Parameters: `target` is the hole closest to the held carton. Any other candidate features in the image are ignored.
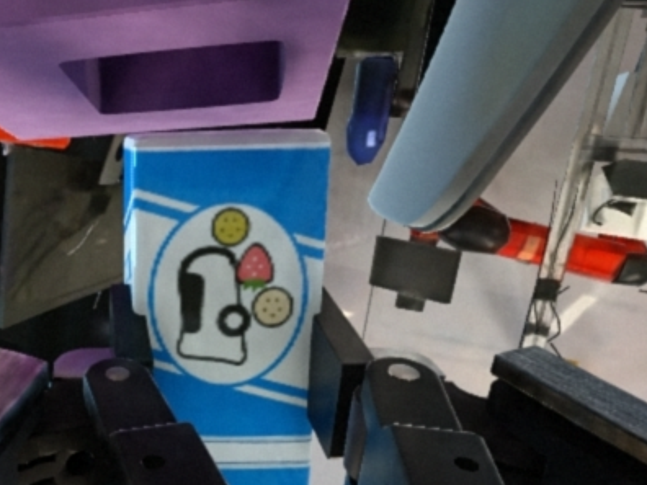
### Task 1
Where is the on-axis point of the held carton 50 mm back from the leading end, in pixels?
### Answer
(210, 351)

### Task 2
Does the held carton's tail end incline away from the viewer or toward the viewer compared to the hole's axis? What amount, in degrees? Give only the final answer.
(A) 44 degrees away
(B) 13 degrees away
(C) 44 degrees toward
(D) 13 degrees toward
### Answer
B

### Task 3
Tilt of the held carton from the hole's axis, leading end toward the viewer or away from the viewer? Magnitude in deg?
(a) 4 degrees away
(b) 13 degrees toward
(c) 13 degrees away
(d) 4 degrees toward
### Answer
b

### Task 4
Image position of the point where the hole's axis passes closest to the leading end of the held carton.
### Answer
(179, 133)

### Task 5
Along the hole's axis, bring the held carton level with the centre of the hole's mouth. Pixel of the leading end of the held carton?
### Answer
(216, 80)

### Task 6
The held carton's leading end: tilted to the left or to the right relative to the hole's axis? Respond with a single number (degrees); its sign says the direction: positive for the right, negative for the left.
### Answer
1

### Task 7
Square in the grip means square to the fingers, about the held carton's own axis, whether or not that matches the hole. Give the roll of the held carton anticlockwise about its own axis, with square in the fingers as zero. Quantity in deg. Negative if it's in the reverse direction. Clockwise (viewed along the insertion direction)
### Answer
0

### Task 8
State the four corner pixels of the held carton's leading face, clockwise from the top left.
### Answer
(124, 133), (281, 128), (333, 129), (134, 135)

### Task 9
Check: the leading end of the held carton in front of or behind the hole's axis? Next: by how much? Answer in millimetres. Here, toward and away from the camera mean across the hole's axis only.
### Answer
in front, 0.2 mm

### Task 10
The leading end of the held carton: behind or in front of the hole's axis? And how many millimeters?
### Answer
in front, 0.2 mm

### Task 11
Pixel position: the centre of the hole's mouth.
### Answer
(179, 83)

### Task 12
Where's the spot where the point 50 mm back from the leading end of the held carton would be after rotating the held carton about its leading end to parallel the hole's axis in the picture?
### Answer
(217, 361)

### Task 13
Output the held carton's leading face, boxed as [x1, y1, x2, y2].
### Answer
[124, 128, 333, 135]

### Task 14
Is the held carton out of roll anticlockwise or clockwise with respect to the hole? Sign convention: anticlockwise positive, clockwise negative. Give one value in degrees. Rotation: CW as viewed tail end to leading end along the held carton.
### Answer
-13

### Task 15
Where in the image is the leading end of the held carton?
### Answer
(216, 131)
